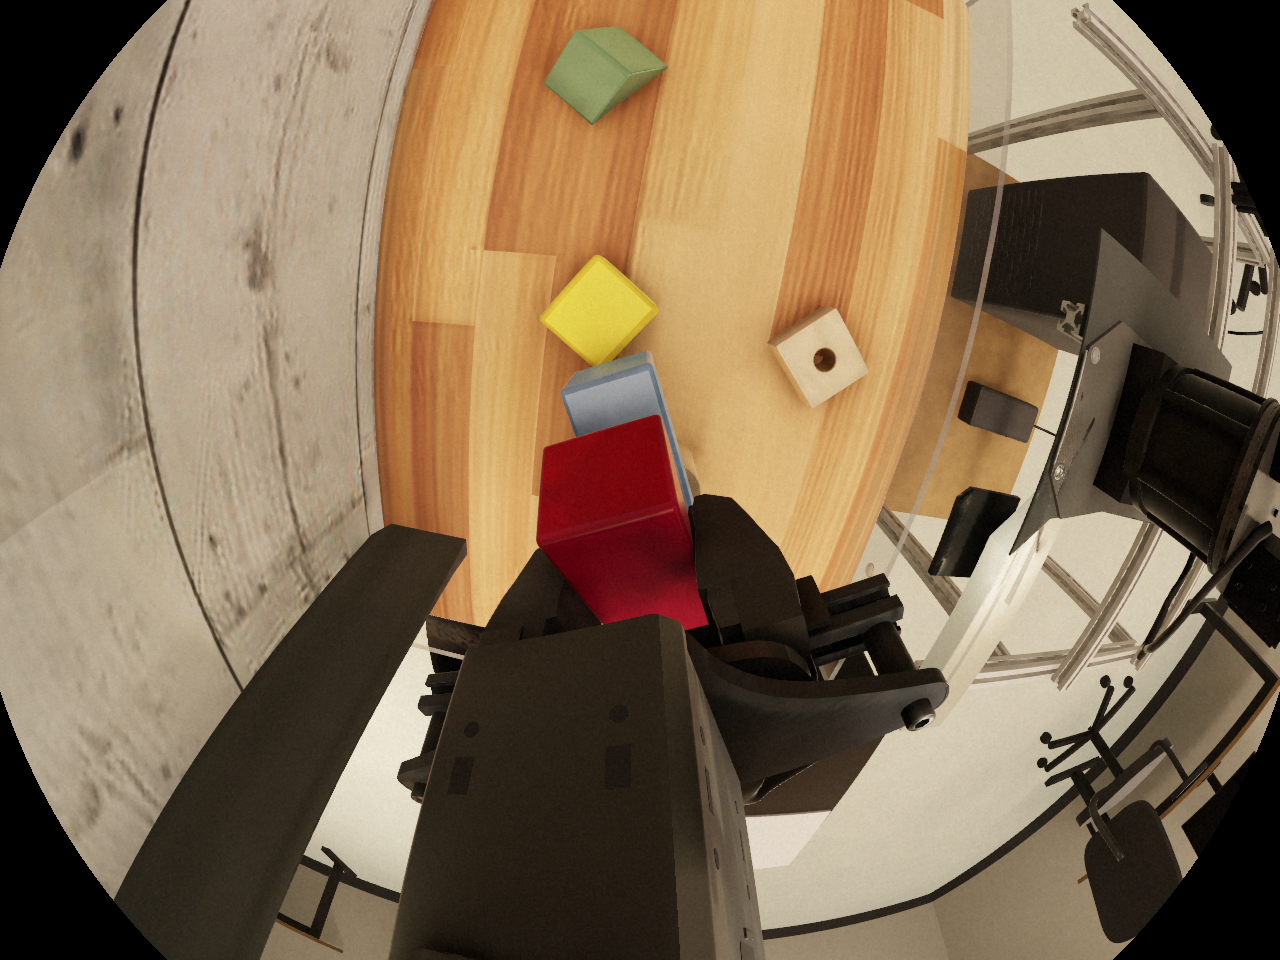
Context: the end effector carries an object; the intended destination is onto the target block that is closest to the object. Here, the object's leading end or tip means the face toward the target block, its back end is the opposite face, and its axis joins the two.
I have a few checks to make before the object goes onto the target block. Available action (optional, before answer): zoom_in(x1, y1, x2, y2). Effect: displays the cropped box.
zoom_in(410, 180, 860, 630)
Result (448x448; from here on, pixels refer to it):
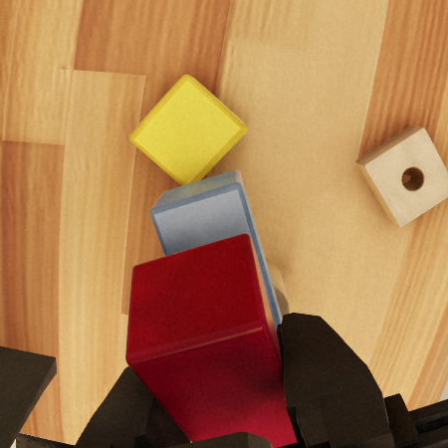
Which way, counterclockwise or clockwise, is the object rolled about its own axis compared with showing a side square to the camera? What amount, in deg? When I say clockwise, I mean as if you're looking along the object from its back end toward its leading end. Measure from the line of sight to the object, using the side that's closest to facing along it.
12 degrees counterclockwise
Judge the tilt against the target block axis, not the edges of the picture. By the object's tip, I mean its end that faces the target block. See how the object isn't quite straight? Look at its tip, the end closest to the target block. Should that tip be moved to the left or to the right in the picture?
Right
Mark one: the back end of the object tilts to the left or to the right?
right
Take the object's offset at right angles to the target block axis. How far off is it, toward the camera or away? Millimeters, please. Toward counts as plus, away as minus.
-5.0 mm
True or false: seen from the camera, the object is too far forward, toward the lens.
False
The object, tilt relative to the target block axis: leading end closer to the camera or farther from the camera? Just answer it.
closer
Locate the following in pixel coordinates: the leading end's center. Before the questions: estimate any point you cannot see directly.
(224, 324)
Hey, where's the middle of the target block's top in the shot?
(224, 290)
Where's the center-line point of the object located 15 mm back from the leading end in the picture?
(229, 368)
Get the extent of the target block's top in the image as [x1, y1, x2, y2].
[146, 181, 292, 381]
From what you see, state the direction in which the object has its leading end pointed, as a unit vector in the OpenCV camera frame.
[-0.10, -0.72, 0.69]
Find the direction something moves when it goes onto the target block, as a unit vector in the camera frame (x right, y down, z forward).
[0.01, -0.41, 0.91]
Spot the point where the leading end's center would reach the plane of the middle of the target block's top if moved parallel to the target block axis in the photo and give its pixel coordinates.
(225, 305)
